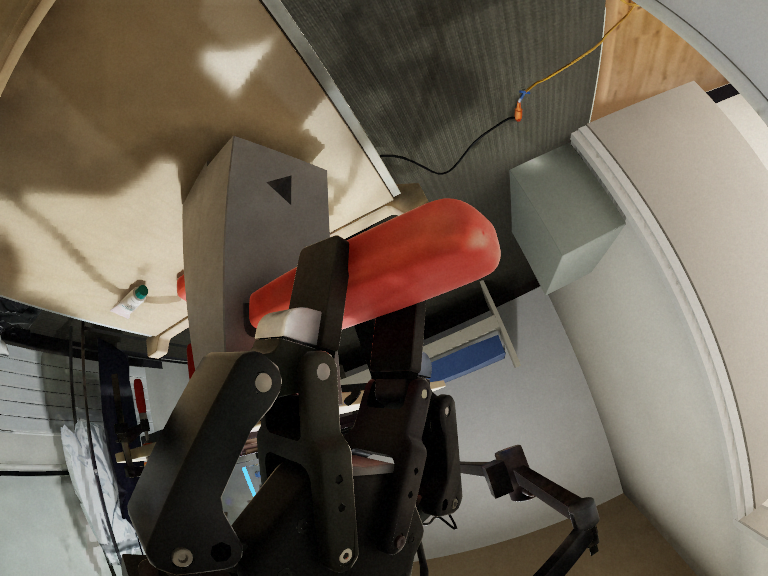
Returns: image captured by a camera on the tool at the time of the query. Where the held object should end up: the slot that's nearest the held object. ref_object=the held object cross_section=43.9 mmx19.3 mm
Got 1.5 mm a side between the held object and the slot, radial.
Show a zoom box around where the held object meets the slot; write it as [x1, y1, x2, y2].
[140, 60, 510, 430]
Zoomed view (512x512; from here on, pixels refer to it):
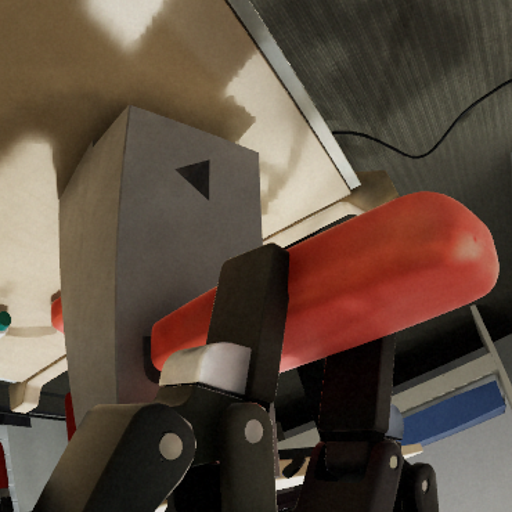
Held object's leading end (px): (203, 354)
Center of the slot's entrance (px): (201, 355)
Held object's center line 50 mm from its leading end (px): (302, 311)
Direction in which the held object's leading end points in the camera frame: [-0.75, 0.30, 0.58]
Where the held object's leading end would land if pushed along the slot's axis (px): (200, 355)

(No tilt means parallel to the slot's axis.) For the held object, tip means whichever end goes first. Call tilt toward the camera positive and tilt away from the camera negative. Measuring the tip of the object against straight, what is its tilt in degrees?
+2°

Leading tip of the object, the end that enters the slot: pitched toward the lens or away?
Toward the lens

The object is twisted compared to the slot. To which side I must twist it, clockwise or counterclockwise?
Counterclockwise

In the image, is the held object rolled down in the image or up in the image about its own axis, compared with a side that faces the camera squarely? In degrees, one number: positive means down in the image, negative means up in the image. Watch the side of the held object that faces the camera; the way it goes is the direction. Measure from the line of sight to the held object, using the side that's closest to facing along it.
-29

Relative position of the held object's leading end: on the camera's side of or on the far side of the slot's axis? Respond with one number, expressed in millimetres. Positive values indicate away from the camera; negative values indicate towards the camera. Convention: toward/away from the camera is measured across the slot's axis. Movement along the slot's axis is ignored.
-0.1

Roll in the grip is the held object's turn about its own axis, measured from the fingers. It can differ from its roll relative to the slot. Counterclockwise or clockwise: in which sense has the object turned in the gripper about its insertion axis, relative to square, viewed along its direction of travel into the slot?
Counterclockwise

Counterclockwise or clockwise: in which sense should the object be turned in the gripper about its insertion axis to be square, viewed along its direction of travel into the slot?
Clockwise
